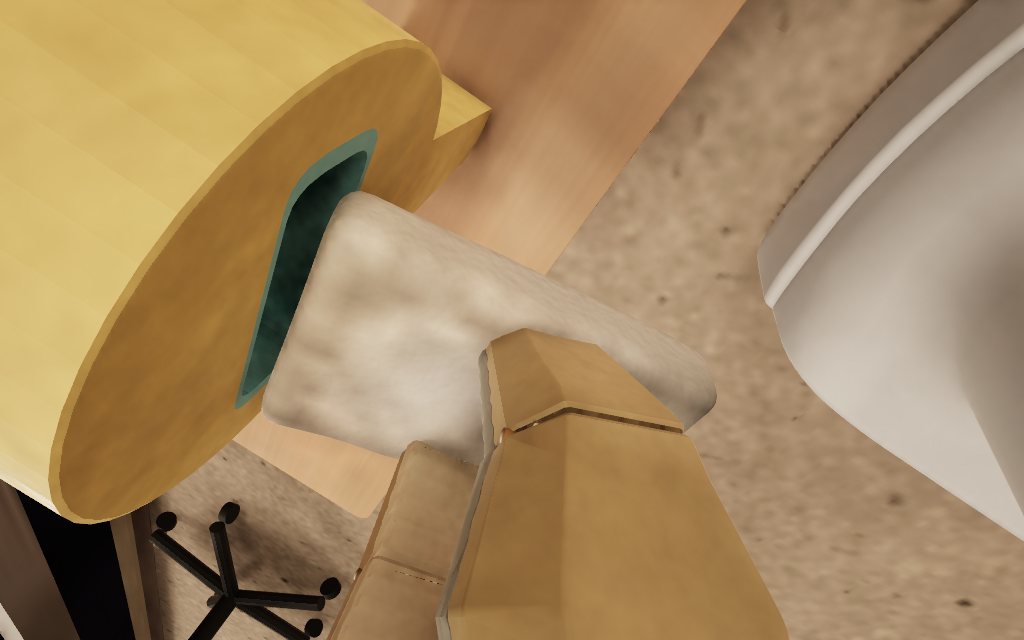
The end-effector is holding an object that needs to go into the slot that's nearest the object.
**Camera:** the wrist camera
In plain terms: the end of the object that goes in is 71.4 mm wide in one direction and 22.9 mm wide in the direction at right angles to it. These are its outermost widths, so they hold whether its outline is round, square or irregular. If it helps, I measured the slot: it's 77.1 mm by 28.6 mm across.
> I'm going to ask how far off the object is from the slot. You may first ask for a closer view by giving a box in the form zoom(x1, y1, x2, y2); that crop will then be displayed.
zoom(50, 10, 650, 610)
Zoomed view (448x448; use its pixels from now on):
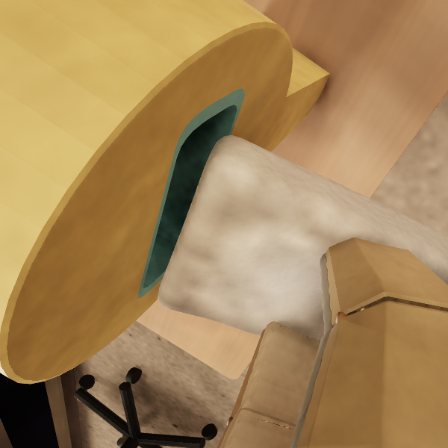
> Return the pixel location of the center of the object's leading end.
[183, 224]
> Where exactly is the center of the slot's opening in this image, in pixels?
[185, 207]
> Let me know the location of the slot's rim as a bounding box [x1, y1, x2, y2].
[139, 98, 242, 295]
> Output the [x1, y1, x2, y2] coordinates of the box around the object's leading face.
[155, 136, 216, 295]
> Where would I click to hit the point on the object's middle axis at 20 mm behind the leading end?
[241, 245]
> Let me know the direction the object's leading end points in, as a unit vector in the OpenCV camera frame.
[-0.88, -0.36, -0.32]
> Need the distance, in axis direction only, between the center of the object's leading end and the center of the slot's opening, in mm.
2.8
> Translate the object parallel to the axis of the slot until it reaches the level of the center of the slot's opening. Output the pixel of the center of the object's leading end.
[175, 219]
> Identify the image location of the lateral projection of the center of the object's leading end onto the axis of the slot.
[192, 211]
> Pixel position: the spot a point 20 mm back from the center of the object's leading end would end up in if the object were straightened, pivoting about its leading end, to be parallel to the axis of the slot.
[234, 258]
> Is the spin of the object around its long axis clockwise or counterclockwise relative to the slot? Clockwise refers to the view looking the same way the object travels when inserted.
clockwise
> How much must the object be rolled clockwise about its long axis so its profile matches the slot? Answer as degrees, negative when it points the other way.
-4
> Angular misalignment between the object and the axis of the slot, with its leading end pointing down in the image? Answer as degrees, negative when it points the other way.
14
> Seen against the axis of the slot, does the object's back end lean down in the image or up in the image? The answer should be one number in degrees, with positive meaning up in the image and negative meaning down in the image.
14
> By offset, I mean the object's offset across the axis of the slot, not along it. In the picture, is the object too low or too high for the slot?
It's too low in the picture.
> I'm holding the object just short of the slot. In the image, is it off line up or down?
down
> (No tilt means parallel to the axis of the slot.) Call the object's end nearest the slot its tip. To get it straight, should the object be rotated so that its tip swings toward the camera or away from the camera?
Away from the camera
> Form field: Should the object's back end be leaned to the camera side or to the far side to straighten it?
The back end should be leaned 13° to the camera side.
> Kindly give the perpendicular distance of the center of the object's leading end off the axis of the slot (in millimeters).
5.2
